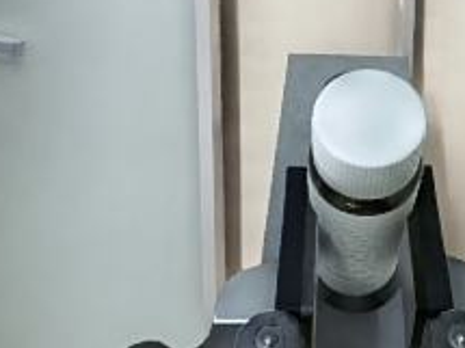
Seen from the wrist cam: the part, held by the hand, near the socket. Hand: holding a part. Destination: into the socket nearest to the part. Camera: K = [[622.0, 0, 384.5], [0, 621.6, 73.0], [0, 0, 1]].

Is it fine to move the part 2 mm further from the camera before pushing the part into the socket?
No. That move goes the wrong way. Swing the part's rear end 13.0° further from the camera, pivoting on its leading end. Shift the part 2 mm nearer to the camera. Then push it straight in.
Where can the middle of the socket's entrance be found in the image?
[356, 268]
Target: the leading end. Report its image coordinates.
[355, 255]
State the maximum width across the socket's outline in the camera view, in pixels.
94 px
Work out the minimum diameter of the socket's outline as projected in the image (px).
84 px
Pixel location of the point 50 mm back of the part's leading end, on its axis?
[363, 180]
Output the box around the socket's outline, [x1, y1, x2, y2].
[309, 228, 403, 313]
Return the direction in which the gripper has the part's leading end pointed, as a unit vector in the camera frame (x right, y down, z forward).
[-0.07, 0.57, 0.82]
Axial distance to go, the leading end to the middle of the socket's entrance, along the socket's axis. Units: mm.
4 mm
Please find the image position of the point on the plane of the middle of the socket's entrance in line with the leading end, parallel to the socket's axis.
[355, 262]
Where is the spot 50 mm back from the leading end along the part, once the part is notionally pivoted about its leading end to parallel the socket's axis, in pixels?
[362, 137]
